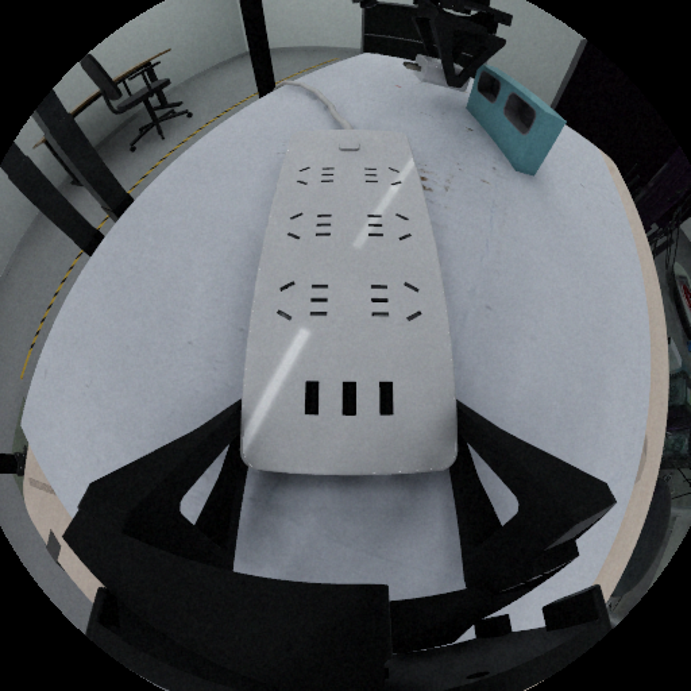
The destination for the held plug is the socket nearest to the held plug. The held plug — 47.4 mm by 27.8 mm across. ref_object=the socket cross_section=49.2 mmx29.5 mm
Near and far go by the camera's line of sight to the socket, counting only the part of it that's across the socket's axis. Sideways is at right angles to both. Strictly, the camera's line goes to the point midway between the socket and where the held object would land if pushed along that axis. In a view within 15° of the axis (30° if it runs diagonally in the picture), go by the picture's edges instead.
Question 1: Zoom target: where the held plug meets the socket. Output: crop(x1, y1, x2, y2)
crop(390, 10, 530, 150)
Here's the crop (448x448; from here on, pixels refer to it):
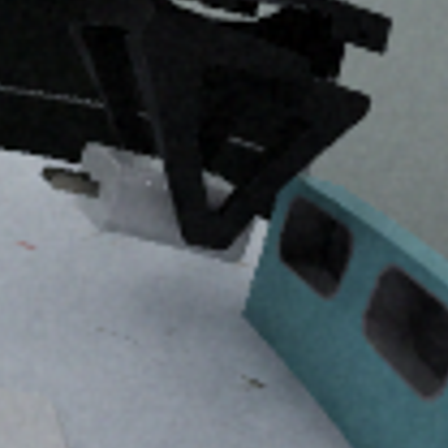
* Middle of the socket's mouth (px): (312, 245)
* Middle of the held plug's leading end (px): (228, 219)
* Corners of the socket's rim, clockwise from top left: (294, 192), (355, 235), (330, 304), (275, 255)
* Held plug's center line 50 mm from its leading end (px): (89, 183)
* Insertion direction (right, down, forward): [1.00, -0.05, 0.01]
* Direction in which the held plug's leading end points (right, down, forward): [1.00, -0.01, 0.08]
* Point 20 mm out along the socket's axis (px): (262, 231)
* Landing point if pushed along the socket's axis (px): (306, 240)
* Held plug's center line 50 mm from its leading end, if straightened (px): (88, 193)
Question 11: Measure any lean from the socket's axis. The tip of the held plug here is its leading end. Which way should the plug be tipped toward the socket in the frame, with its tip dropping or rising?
rising
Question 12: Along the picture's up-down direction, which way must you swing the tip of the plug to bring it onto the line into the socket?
Upward
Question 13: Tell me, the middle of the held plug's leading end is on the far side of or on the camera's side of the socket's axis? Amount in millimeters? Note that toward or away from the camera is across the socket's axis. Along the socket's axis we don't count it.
Hard to tell from this view: somewhere between 3.0 mm to the far side and 16.0 mm to the far side. A closer look or another angle would help.
